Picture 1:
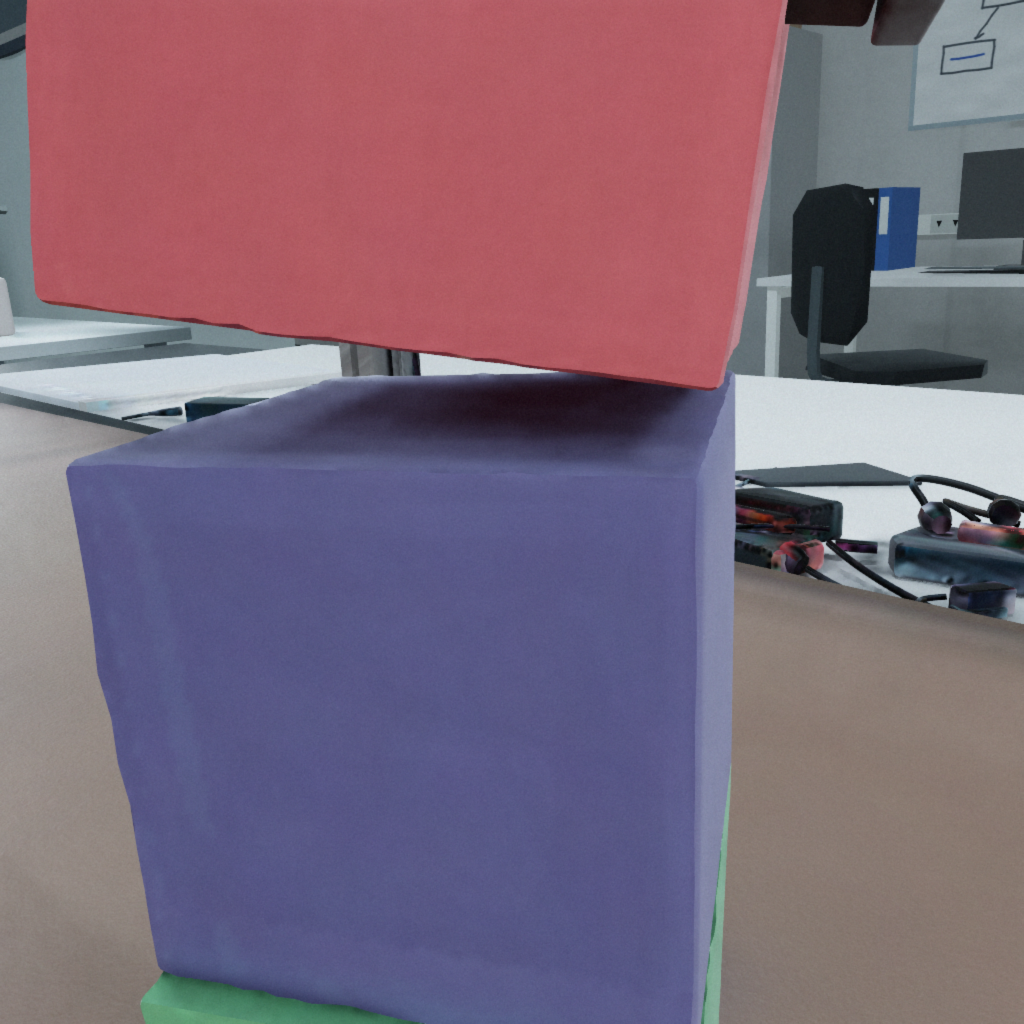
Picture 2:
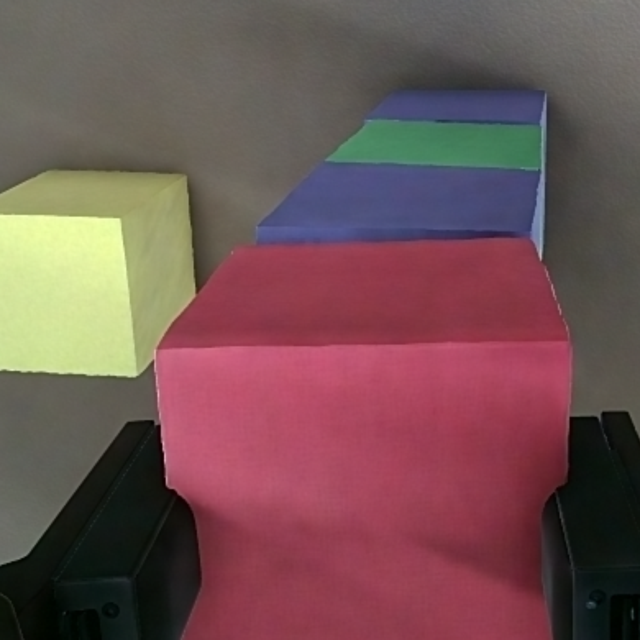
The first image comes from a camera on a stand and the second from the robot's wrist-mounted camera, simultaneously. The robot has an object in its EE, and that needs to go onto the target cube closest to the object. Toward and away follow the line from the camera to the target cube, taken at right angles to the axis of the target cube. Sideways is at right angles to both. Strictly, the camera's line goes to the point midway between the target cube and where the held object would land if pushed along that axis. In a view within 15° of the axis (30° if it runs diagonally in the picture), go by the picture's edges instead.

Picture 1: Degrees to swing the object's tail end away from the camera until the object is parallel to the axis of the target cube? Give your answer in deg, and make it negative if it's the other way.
-1

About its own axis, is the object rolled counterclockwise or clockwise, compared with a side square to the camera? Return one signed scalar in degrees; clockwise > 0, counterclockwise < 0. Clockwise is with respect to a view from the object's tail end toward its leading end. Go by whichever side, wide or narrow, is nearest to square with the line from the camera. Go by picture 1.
17

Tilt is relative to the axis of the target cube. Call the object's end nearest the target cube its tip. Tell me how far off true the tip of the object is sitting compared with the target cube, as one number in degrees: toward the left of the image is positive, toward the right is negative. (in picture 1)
9°

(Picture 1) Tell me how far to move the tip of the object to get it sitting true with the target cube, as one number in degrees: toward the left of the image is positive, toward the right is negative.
-9°

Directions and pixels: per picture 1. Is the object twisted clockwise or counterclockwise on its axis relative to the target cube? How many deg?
counterclockwise, 1 deg
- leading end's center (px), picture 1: [456, 333]
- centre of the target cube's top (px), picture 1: [459, 405]
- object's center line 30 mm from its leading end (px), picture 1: [483, 39]
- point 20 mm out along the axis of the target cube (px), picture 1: [448, 221]
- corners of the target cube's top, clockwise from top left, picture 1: [52, 462], [335, 370], [738, 367], [704, 476]
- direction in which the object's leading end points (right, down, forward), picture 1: [-0.11, 0.96, 0.25]
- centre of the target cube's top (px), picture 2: [393, 361]
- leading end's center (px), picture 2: [388, 379]
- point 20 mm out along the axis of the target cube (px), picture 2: [376, 406]
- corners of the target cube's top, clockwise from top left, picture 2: [252, 222], [533, 230], [529, 493], [267, 478]
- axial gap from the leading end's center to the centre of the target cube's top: 8 mm
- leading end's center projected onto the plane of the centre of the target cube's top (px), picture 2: [394, 361]
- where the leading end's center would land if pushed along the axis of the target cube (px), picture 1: [460, 406]
